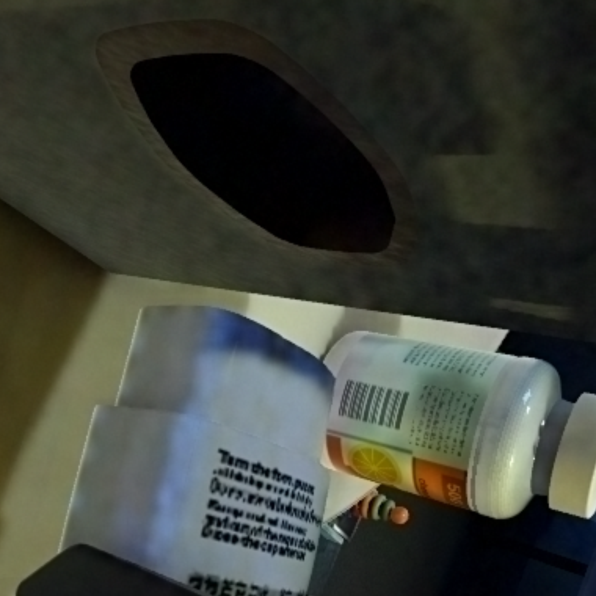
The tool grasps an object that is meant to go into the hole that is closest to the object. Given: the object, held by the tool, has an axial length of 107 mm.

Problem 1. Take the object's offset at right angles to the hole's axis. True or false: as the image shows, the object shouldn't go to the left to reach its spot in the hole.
False
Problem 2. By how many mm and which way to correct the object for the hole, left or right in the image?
4.7 mm left
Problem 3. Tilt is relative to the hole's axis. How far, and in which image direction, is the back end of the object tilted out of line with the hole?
6° to the right
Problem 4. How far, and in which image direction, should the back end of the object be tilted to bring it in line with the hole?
6° to the left
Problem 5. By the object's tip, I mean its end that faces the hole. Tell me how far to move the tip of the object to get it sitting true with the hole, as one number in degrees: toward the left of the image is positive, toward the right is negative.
-6°
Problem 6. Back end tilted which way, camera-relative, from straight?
Toward the camera.
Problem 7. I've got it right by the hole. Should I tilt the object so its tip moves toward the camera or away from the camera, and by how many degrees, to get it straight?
Tip toward the camera, 5°
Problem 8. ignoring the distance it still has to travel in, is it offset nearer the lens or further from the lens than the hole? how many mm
further from the lens, 24.5 mm
